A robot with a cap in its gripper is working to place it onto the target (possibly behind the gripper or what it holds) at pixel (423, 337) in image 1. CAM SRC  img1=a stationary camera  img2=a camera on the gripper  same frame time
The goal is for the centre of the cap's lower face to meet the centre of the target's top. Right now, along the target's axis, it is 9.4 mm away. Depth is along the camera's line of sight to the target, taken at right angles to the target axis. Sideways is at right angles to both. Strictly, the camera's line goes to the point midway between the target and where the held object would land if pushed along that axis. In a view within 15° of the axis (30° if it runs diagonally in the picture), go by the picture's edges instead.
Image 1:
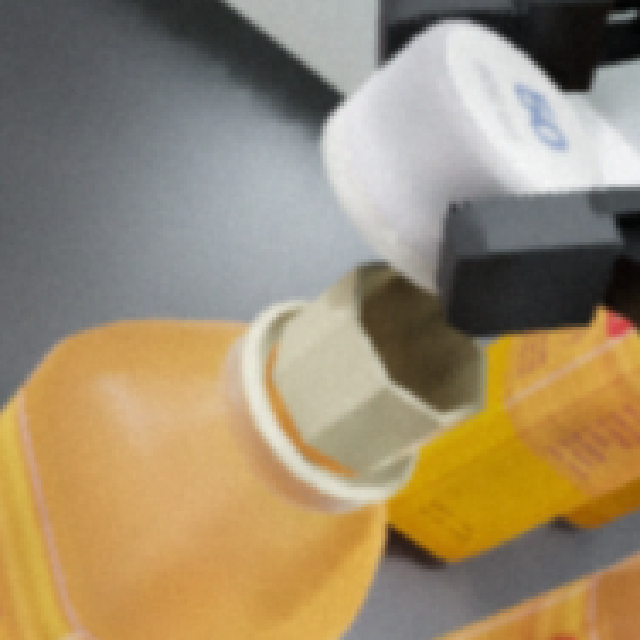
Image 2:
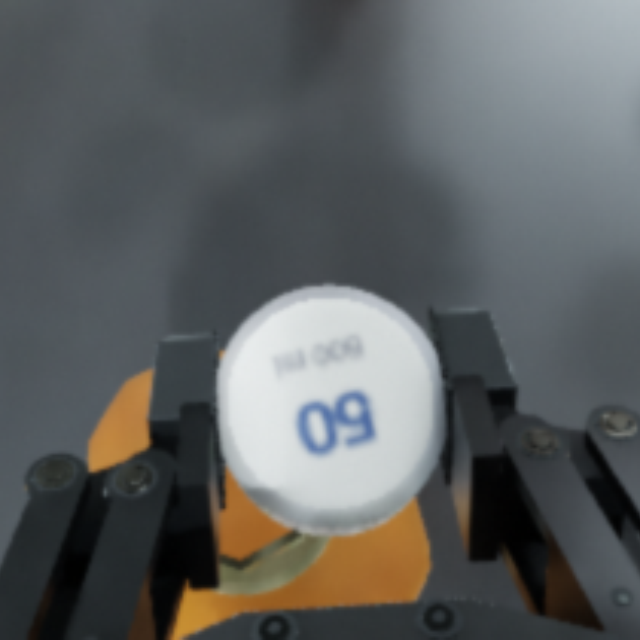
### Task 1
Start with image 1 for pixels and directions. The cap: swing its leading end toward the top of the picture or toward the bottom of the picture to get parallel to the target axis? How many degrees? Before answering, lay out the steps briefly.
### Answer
Leading end at (416, 199)
20 mm back along its center line: (522, 114)
If it were straight, that would be at (523, 116)
The difference has a component of 1.7 px toward the top of the picture
At about 7.92 px/mm, that's 1.7 / 7.92 = 0.2 mm
Its back end leans asin(0.2 / 20) = 1° that way, so its leading end points toward the bottom of the picture
Answer: Up, 1°
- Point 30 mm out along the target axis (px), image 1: (590, 225)
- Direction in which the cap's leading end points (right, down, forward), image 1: [-0.66, 0.35, 0.67]
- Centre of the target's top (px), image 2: (233, 477)
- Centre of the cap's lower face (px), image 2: (329, 421)
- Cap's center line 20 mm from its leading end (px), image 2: (330, 400)
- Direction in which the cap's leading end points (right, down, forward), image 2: [0.04, 0.39, 0.92]
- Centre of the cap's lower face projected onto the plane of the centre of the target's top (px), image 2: (329, 429)
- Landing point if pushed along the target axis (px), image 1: (371, 235)
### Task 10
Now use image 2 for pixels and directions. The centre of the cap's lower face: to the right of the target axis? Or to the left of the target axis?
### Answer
Right
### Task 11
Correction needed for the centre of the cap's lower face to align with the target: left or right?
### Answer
Left
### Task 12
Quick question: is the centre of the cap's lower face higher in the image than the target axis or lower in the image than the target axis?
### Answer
Higher
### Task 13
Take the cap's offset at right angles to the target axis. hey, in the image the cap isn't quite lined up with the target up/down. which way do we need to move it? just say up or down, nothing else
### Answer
down
